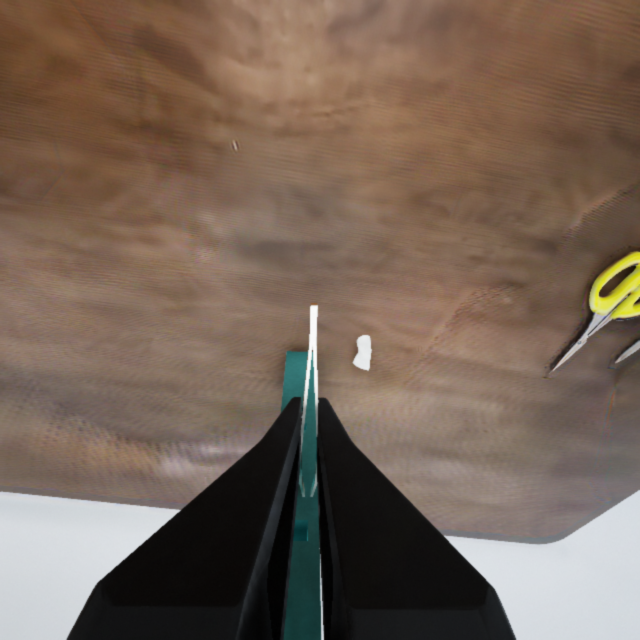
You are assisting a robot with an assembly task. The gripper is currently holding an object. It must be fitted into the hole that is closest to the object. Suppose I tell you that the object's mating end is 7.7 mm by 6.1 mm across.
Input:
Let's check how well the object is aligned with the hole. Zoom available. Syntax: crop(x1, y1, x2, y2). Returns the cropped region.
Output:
crop(250, 420, 400, 570)
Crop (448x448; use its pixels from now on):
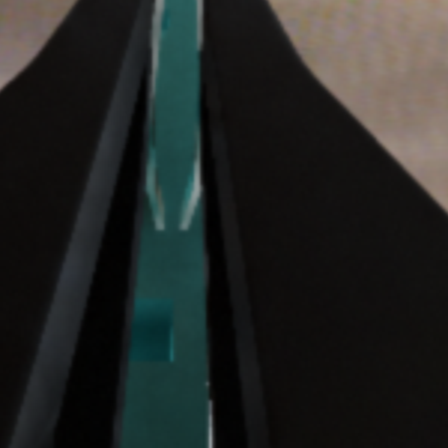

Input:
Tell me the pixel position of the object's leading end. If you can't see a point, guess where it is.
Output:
(172, 220)

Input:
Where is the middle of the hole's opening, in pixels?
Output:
(139, 328)

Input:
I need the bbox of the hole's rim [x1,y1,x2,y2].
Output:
[104, 297, 173, 361]

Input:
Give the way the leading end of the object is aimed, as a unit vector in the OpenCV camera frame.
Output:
[-0.04, 0.91, 0.41]

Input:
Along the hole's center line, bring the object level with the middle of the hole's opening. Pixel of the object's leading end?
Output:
(167, 315)

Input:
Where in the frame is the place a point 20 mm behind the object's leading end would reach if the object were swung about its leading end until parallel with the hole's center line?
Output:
(177, 138)

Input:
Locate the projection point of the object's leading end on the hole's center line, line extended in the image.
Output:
(141, 233)

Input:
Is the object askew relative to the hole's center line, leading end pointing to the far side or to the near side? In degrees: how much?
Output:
11° to the near side

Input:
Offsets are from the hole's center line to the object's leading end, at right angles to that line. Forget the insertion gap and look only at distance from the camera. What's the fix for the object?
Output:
Move it toward the camera.

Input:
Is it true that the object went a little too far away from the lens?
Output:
Yes
